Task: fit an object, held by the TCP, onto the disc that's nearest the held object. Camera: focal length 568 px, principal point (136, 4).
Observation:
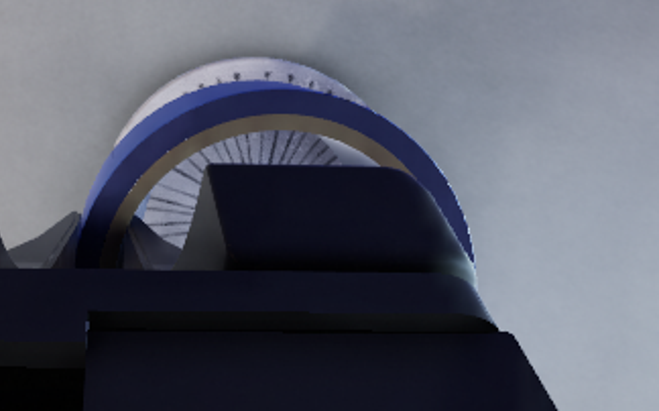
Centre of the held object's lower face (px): (252, 249)
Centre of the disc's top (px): (258, 220)
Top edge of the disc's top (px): (253, 56)
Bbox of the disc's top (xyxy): [97, 57, 419, 396]
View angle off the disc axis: 17°
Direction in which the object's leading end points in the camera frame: [-0.06, 0.05, 1.00]
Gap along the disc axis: 21.3 mm
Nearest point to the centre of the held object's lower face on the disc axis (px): (274, 237)
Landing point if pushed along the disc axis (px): (239, 230)
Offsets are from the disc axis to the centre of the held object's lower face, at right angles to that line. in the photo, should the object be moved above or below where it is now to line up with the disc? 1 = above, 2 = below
1
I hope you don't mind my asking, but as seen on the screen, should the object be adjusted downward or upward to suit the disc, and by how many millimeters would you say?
Upward, 3.1 mm
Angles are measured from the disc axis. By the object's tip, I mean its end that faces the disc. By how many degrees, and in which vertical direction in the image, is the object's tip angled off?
5° up
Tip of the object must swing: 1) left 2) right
2
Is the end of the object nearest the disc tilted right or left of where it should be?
left
